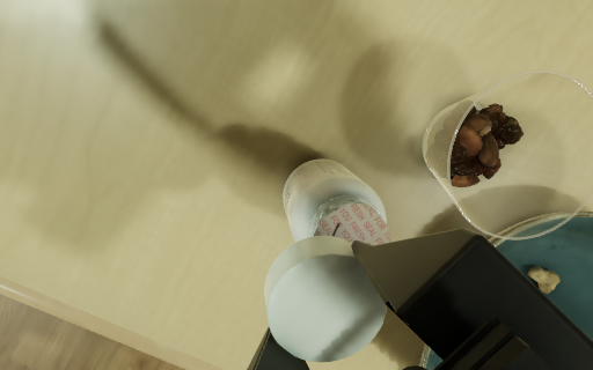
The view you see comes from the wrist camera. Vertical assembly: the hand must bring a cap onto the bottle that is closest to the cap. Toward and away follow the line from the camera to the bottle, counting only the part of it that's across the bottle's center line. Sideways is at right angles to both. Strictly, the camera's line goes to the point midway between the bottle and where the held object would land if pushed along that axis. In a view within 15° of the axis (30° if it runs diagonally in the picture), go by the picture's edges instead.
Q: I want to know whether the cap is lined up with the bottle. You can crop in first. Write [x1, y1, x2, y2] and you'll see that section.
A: [230, 120, 480, 370]
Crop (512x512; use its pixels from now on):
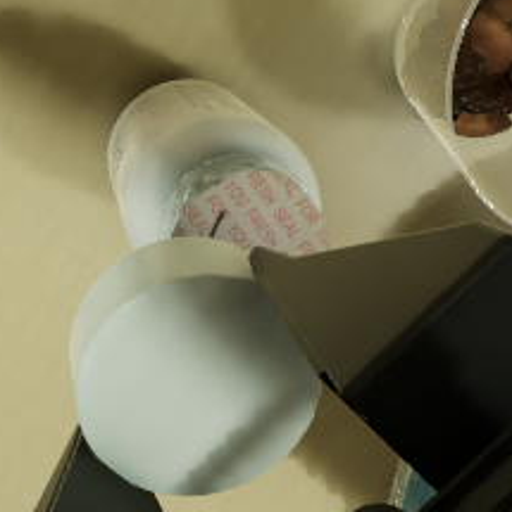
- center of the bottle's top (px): [252, 252]
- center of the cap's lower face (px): [183, 341]
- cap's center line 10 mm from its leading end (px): [193, 369]
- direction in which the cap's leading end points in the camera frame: [-0.12, -0.24, 0.96]
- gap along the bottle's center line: 22.7 mm
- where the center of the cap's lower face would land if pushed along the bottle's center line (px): [166, 292]
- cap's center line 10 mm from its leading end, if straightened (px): [193, 368]

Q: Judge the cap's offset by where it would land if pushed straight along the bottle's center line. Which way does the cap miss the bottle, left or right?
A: left

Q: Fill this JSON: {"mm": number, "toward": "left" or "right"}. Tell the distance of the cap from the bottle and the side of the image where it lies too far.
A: {"mm": 21.3, "toward": "left"}
